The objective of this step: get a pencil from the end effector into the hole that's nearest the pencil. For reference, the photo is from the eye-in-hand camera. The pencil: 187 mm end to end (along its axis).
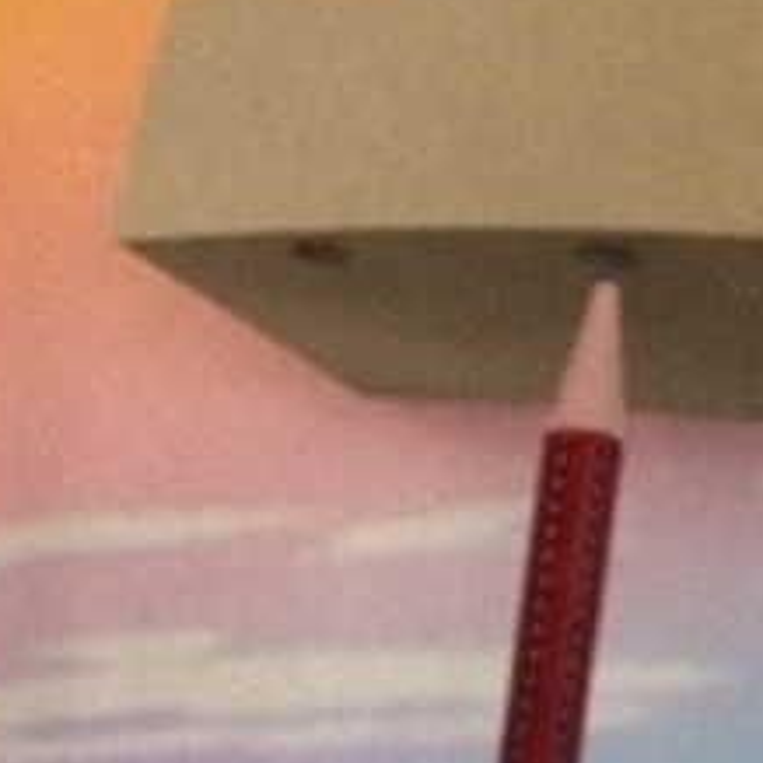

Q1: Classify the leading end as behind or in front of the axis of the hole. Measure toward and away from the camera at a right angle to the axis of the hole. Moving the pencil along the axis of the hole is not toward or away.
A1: In front
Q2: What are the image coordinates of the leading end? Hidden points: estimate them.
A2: (612, 246)
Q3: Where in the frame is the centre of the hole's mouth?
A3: (609, 256)
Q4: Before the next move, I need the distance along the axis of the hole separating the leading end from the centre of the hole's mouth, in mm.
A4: 1.7 mm
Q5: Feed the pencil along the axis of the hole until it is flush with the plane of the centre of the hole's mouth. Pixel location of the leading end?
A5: (614, 229)
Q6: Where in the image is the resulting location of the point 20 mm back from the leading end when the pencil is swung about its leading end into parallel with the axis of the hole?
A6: (582, 448)
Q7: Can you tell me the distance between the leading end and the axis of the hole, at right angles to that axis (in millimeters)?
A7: 7.3 mm
